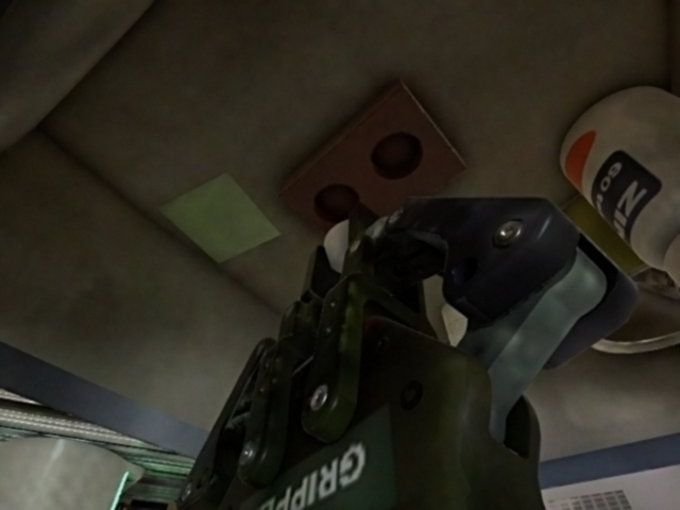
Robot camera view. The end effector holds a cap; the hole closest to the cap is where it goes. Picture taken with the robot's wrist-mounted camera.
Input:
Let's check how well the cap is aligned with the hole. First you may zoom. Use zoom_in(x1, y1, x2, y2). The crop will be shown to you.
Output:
zoom_in(310, 120, 460, 270)
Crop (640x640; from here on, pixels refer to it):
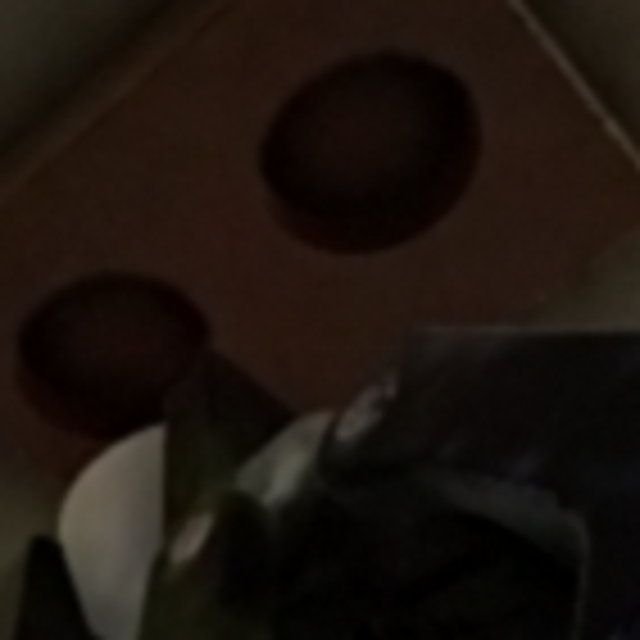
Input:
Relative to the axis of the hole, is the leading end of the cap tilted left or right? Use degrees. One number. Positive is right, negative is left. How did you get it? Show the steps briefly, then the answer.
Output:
Leading end at (166, 502)
10 mm back along its center line: (193, 568)
If it were straight, that would be at (170, 564)
The difference has a component of 23.5 px right
At about 9.56 px/mm, that's 23.5 / 9.56 = 2.5 mm
Its rear end leans asin(2.5 / 10) = 14° that way, so its leading end points left
Answer: -14
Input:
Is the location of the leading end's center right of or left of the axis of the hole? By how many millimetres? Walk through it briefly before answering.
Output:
Leading end at (166, 502), hole at (112, 359)
Gap along the axis ≈ 35.5 mm
Pushed straight in, it lands at (156, 320)
Its miss has a component of 45.8 px right
Scale that way ≈ 7.87 px/mm
Offset = 45.8 / 7.87 = 5.8 mm
Answer: right, 5.8 mm
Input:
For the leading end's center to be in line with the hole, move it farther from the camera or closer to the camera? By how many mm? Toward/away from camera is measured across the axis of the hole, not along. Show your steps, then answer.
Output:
Leading end at (166, 502), hole at (112, 359)
Gap along the axis ≈ 35.5 mm
Pushed straight in, it lands at (156, 320)
Its miss has a component of 37.1 px closer to the camera
Scale that way ≈ 6.59 px/mm
Offset = 37.1 / 6.59 = 5.6 mm
Answer: farther, 5.6 mm
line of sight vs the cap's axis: 48°
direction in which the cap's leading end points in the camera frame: [-0.27, -0.72, 0.64]
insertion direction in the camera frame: [-0.02, -0.68, 0.73]
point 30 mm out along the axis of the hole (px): (115, 511)
